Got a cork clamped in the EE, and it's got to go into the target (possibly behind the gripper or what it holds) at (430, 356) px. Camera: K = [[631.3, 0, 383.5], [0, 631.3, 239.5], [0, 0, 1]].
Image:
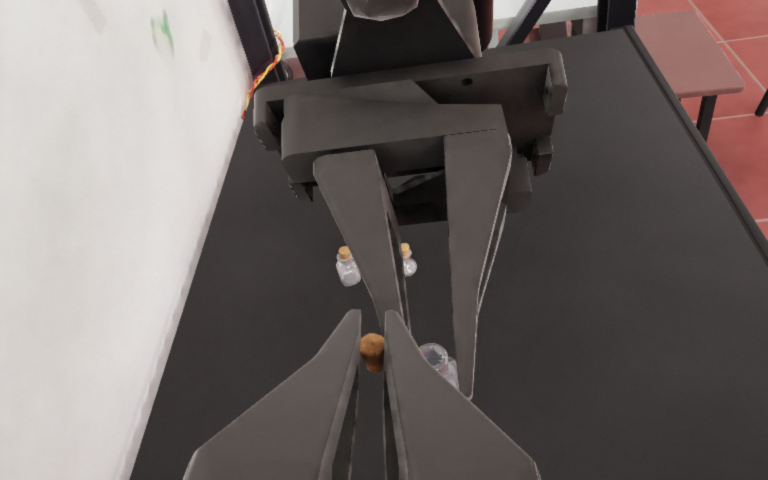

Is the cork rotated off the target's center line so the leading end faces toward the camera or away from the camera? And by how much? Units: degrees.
Toward, 1°
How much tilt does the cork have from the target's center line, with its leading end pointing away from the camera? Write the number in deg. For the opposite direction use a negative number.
-1
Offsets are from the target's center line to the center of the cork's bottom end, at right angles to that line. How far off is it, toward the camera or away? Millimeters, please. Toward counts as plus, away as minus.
+7.7 mm
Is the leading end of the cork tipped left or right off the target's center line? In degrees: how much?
0°
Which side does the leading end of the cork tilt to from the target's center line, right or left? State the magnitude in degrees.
0°
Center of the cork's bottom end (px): (377, 366)
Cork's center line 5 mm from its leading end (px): (374, 354)
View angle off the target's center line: 37°
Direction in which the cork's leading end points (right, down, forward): [0.15, 0.73, 0.67]
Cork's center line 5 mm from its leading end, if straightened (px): (374, 355)
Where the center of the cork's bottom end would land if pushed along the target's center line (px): (383, 389)
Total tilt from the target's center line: 1°
